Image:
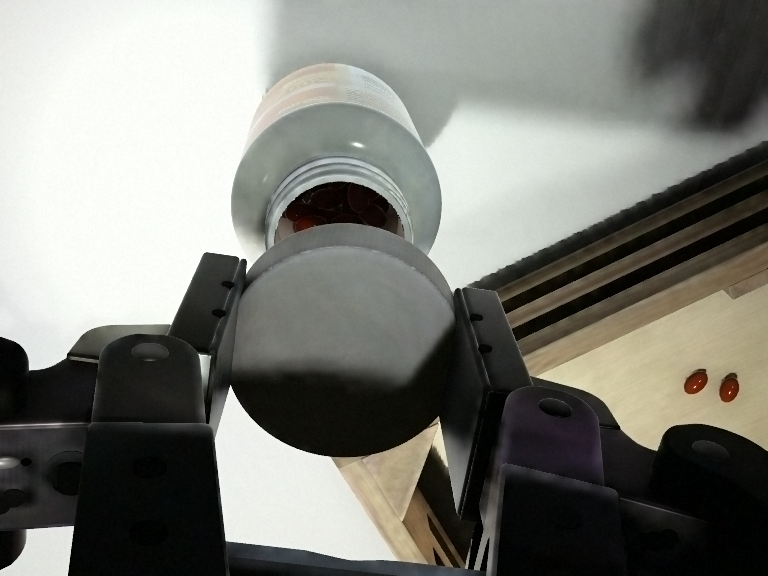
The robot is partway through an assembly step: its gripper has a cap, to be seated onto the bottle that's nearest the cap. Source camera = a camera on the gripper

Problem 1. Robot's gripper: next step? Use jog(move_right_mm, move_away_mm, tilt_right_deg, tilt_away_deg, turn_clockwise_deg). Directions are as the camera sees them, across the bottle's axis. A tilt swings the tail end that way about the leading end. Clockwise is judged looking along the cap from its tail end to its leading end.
jog(0.4, 5.5, 3, 1, 0)
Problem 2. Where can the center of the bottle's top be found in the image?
x=340, y=244
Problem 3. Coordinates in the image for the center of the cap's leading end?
x=345, y=329
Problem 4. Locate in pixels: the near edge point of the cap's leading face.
x=336, y=222
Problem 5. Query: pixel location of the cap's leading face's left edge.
x=232, y=336
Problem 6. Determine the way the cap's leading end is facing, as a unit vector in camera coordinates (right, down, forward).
[-0.02, -0.40, 0.92]
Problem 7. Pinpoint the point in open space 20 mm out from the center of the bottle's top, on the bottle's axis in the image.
x=342, y=277
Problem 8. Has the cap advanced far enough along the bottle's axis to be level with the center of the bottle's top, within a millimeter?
No
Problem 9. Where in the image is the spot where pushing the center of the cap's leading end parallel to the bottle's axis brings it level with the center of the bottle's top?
x=336, y=223
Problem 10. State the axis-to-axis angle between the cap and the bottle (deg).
3°
